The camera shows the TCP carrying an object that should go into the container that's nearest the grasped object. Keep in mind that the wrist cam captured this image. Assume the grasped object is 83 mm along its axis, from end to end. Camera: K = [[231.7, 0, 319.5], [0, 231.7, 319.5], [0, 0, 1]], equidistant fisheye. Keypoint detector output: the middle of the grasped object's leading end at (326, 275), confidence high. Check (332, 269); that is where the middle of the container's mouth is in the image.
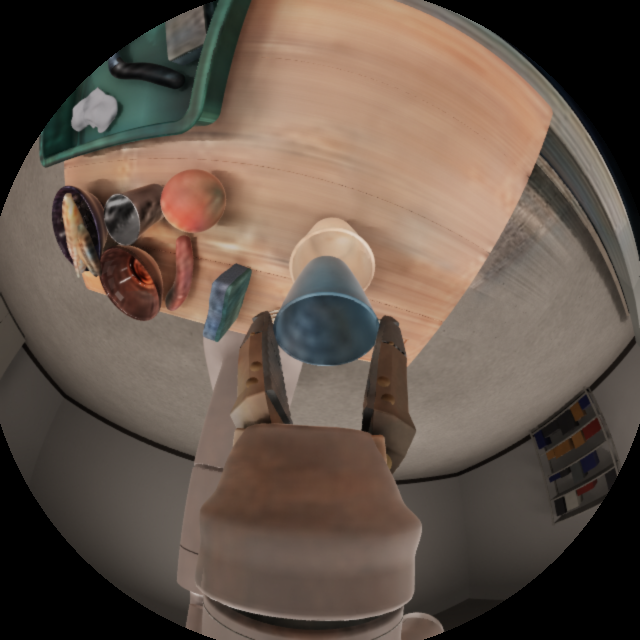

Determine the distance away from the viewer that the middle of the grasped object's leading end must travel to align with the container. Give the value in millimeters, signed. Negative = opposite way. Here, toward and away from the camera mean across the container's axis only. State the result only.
-5.1

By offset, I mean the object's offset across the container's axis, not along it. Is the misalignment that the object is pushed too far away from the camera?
Yes

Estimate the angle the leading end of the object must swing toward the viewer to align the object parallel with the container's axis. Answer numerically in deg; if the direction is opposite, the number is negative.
-3
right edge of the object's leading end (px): (350, 275)
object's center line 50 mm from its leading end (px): (326, 307)
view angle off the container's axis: 29°
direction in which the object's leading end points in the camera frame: [0.03, -0.69, 0.72]
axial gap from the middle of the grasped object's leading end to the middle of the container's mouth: 3.0 mm
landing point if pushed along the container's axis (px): (326, 274)
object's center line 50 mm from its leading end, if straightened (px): (326, 305)
